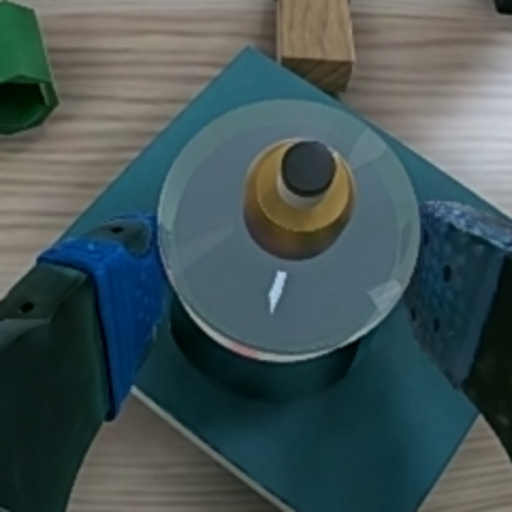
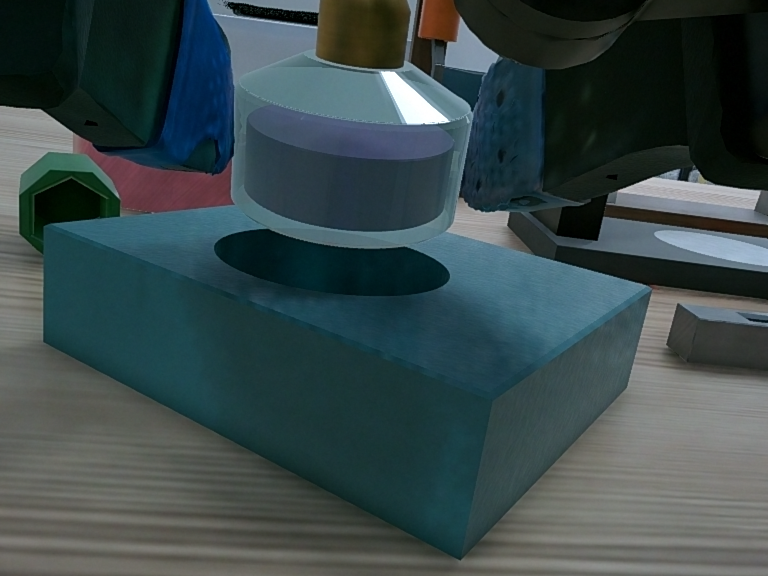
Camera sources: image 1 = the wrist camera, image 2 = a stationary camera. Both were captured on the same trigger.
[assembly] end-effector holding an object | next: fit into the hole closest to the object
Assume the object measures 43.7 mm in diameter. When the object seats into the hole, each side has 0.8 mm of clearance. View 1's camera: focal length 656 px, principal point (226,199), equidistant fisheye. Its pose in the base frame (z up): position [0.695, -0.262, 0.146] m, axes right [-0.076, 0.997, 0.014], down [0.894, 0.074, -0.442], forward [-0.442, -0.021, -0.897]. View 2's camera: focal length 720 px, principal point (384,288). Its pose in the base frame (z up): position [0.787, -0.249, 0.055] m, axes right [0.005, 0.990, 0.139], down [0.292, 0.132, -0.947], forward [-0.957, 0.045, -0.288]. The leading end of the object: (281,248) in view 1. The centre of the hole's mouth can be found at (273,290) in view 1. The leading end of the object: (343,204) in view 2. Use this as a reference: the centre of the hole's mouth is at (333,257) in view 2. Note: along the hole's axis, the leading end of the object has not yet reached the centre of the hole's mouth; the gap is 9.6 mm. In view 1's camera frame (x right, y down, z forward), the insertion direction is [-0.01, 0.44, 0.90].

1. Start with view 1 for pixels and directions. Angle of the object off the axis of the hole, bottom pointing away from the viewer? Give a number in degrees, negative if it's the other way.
10

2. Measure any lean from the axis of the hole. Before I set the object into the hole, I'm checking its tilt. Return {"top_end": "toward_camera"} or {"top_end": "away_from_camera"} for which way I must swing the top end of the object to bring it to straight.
{"top_end": "away_from_camera"}

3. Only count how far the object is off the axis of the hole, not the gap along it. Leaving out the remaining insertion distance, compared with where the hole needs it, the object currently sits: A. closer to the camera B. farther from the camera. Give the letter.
B
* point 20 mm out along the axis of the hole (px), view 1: (283,254)
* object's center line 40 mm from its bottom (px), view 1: (302,184)
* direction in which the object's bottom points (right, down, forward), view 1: [0.01, 0.29, 0.96]
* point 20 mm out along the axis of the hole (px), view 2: (346,154)
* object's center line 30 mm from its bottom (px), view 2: (361,46)
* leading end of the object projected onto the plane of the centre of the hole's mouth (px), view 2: (338,251)
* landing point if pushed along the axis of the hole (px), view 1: (277,265)

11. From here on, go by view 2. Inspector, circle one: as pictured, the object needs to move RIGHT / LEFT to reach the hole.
Left

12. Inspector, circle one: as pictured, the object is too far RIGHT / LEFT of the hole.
Right
